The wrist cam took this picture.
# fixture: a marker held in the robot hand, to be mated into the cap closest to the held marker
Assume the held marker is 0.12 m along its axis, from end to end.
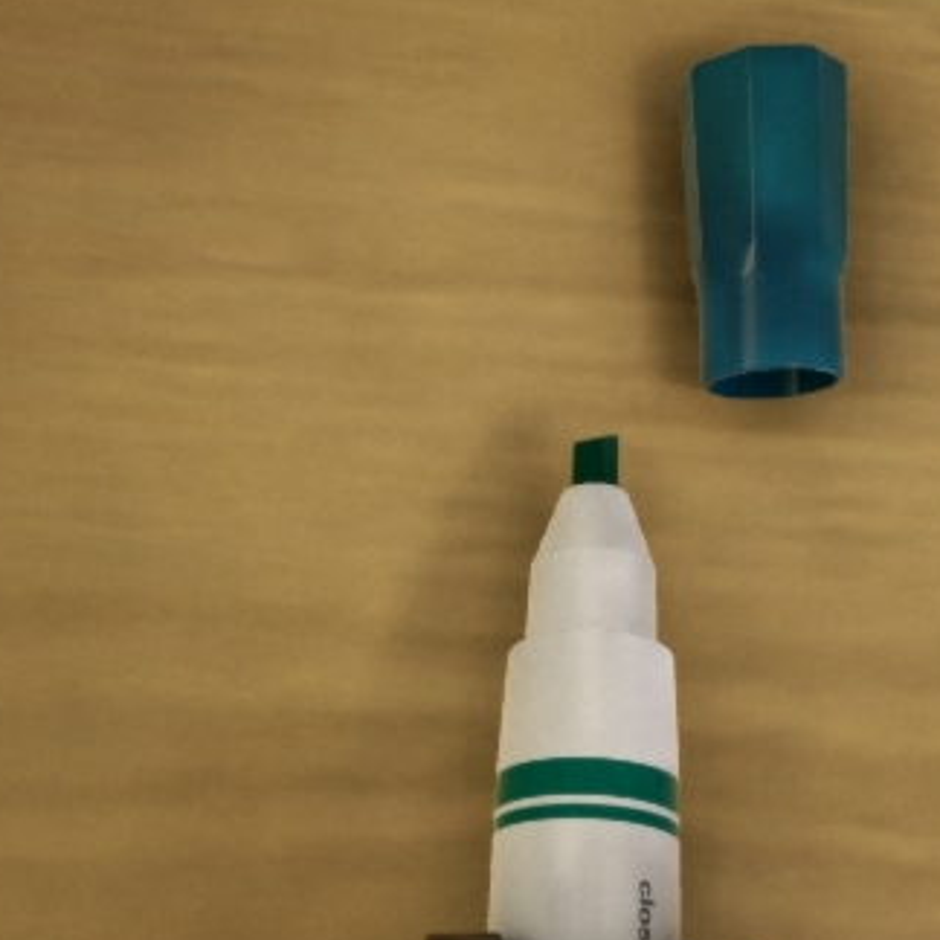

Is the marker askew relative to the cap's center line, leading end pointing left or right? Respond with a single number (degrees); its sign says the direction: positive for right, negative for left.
2

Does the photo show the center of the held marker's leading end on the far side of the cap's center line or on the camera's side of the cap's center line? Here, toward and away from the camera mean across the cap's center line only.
camera's side

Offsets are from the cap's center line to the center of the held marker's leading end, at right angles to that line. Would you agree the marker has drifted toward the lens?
Yes

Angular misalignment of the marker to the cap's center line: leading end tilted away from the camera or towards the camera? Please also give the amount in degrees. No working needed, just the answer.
15° away
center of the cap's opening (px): (773, 383)
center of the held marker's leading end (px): (600, 430)
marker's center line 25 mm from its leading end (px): (594, 666)
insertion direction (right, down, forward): [-0.02, -1.00, 0.07]
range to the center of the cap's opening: 20.5 cm
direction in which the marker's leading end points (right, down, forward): [0.07, -0.95, 0.31]
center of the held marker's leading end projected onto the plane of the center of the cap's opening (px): (598, 372)
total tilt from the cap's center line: 15°
